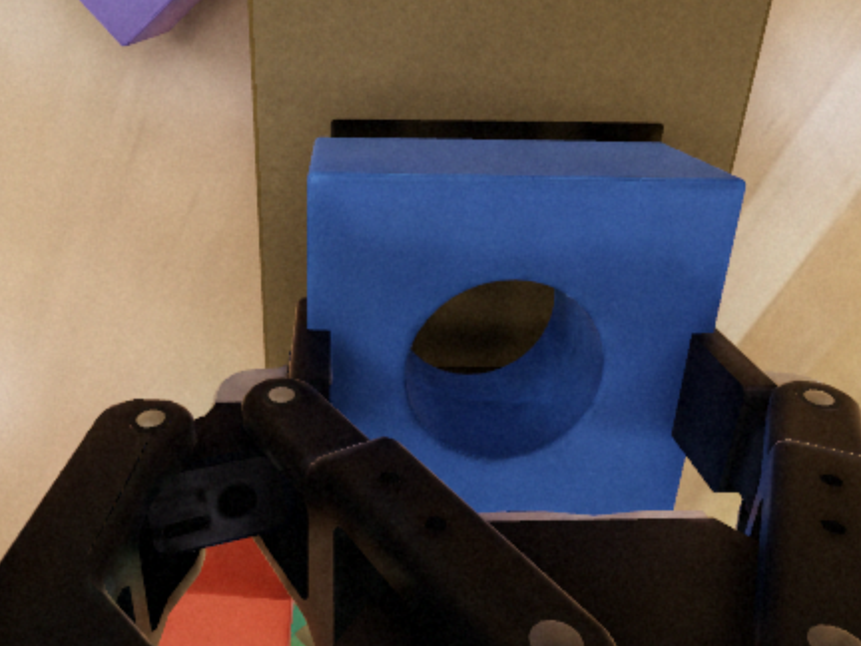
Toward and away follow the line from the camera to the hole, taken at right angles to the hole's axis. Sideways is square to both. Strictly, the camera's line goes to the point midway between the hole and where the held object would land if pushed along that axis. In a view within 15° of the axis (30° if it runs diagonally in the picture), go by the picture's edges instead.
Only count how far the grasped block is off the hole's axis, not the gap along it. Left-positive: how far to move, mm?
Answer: -3.7 mm
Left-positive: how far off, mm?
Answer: 3.7 mm
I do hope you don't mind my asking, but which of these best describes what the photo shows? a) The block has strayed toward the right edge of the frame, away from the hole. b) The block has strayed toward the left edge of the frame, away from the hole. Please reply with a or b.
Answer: b
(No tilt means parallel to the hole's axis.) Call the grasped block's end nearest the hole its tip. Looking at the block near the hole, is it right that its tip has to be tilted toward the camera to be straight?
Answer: Yes
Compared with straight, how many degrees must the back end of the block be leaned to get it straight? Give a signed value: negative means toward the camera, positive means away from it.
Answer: +2°
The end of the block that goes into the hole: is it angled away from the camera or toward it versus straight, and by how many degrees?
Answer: Away from the camera, 2°
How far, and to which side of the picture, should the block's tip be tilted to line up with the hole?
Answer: 3° to the right
